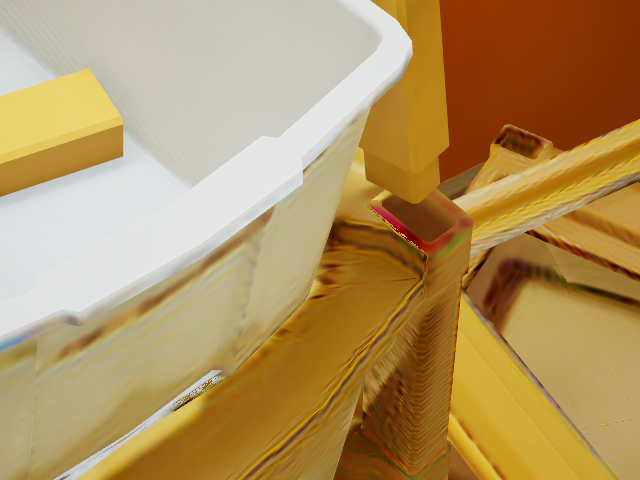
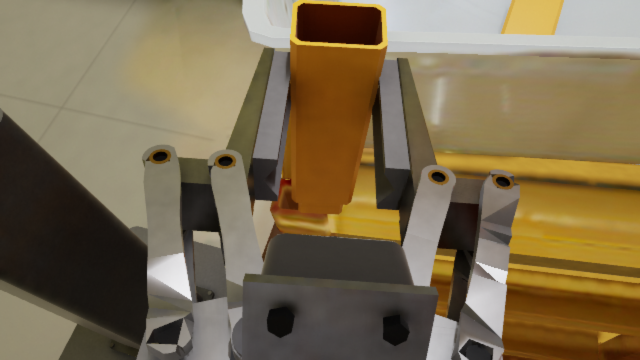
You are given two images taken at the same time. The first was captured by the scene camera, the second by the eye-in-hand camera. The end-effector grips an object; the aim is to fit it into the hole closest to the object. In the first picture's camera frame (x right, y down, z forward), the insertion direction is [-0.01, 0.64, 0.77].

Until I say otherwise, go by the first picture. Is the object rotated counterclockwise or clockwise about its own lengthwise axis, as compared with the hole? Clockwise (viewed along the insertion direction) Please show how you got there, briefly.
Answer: Across its lower end, its midline runs from [376, 166] to [429, 193]
Matched to the hole, that would run from [379, 163] to [426, 195]
So it's rolled about 8° counterclockwise
=> Counterclockwise

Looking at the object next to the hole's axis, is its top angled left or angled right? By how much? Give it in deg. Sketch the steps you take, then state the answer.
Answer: Lower end at [402, 179]
50 mm back along its center line: [393, 79]
If it were straight, that would be at [407, 88]
The difference has a component of 14.9 px left
At about 2.77 px/mm, that's 14.9 / 2.77 = 5.4 mm
Its top leans asin(5.4 / 50) = 6° that way, so its lower end points right
=> 6° left

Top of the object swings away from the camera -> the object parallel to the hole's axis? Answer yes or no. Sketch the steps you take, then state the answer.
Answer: If it were straight, the object would be seen about 41° from end-on
It's seen about 47° from end-on
Its top leans 47 - 41 = 6° away from the camera, so its lower end points towards the camera
=> No

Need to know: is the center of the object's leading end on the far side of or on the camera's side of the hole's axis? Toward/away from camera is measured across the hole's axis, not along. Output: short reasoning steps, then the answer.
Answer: The first picture: lower end at [402, 179], hole at [419, 212]
The second picture: lower end at [320, 201], hole at [301, 198]
Let g be the gap along the axis, d the offset away from the first picture's camera, and s the offset to the right in the first picture
s ≈ -7.1 mm
In the first picture it looks 11.9 mm out along the axis: 0.65 g + 0.76 d = 11.9
In the second picture it looks -5.1 mm out along the axis: 0.47 g - 0.83 d - 0.3 s = -5.1
Solving: g = 4.9 mm, d = 11.5 mm
=> Far side

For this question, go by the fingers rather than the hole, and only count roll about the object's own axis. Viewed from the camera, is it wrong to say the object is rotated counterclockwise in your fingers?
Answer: No

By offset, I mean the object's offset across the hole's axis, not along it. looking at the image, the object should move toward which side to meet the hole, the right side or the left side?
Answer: the right side
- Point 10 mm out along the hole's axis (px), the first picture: [420, 195]
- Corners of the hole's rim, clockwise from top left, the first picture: [378, 203], [411, 180], [461, 221], [428, 245]
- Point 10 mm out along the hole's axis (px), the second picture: [299, 190]
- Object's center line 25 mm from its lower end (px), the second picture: [322, 181]
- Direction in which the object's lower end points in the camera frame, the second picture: [-0.05, 0.48, 0.87]
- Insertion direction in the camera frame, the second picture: [0.09, 0.49, 0.87]
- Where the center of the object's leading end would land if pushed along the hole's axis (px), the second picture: [320, 205]
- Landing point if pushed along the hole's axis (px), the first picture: [402, 188]

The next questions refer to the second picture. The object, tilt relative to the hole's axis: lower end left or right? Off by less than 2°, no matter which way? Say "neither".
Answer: Left

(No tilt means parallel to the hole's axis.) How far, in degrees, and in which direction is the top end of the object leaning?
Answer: 8° to the right
